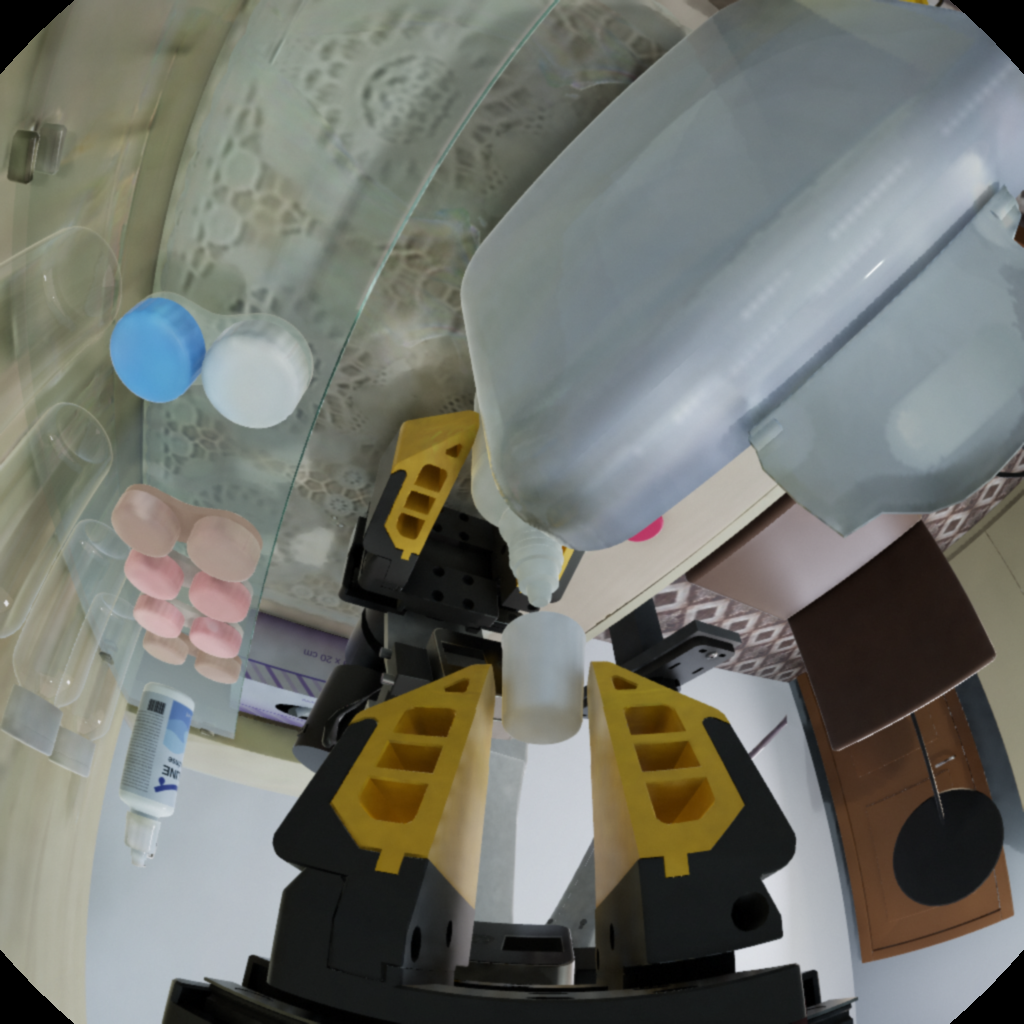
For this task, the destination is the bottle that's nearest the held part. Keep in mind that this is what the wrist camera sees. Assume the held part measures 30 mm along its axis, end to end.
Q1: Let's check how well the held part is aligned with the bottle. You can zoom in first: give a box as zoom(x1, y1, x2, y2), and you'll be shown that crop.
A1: zoom(390, 580, 600, 790)
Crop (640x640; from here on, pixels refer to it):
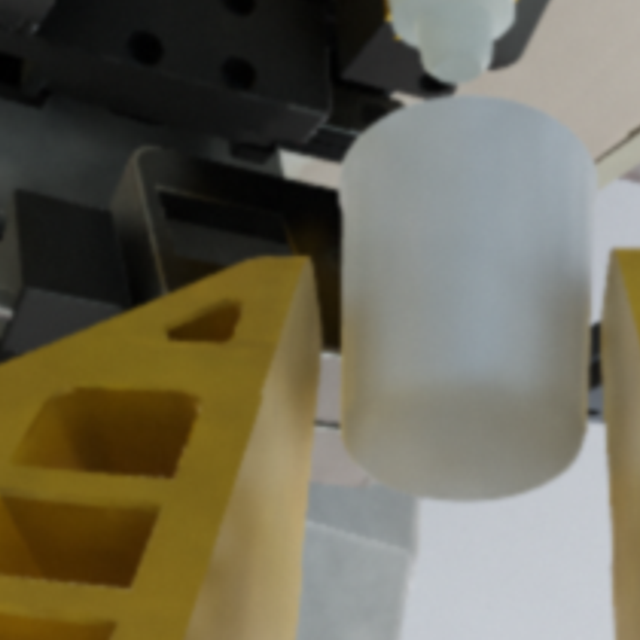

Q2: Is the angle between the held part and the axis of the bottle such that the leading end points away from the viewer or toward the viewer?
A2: away

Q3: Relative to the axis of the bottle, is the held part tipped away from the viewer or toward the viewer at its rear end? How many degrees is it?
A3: 16° toward
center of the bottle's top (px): (458, 71)
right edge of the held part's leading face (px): (597, 177)
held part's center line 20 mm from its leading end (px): (465, 351)
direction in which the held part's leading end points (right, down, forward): [0.06, -0.52, 0.85]
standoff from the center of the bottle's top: 0.013 m
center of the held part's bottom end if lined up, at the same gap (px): (469, 181)
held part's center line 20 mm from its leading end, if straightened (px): (487, 378)
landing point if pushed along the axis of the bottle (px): (457, 73)
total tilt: 16°
